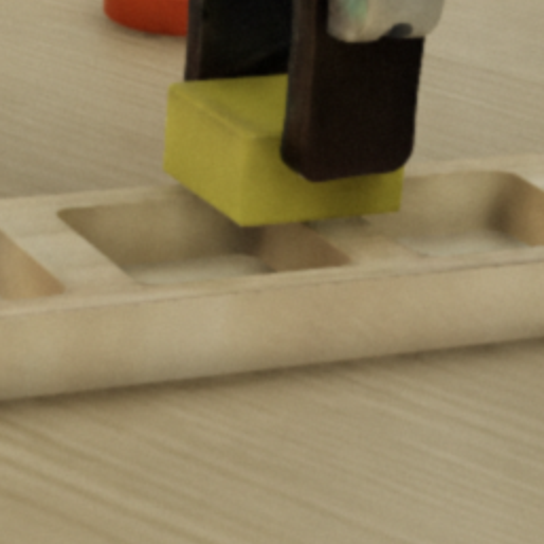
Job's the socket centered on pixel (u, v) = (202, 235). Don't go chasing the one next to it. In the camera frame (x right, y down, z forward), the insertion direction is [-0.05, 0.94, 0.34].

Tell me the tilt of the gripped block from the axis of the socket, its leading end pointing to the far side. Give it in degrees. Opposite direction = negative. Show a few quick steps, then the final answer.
Leading end at x=279, y=192
10 mm back along its center line: x=284, y=137
If it were straight, that would be at x=283, y=137
The difference has a component of 0.0 px to the far side
At about 1.68 px/mm, that's 0.0 / 1.68 = 0.0 mm
Its top leans asin(0.0 / 10) = 0° that way
Answer: 0
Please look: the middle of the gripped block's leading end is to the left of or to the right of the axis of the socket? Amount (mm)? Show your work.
Leading end at x=279, y=192, socket at x=202, y=235
Gap along the axis ≈ 1.1 mm
Pushed straight in, it lands at x=279, y=198
Its miss has a component of 74.5 px right
Scale that way ≈ 5.88 px/mm
Offset = 74.5 / 5.88 = 12.7 mm
Answer: Right, 12.7 mm
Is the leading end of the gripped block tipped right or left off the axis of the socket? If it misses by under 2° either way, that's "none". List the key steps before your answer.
Leading end at x=279, y=192
10 mm back along its center line: x=284, y=137
If it were straight, that would be at x=283, y=137
The difference has a component of 0.3 px right
At about 5.81 px/mm, that's 0.3 / 5.81 = 0.1 mm
Its top leans asin(0.1 / 10) = 1° that way, so its leading end points left
Answer: none
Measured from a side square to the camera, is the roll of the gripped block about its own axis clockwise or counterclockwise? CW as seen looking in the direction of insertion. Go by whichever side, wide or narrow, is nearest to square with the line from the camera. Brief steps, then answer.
Across its leading end, its midline runs from x=199, y=200 to x=358, y=186
Square to the camera, that would run from x=190, y=186 to x=369, y=199
So it's rolled about 28° counterclockwise
Answer: Counterclockwise
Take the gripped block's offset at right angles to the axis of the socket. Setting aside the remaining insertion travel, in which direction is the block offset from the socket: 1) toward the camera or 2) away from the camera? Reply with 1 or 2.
2
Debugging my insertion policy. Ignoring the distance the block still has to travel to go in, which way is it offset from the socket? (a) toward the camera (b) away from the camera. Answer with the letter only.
b
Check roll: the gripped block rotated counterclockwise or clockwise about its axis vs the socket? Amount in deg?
Counterclockwise, 1°
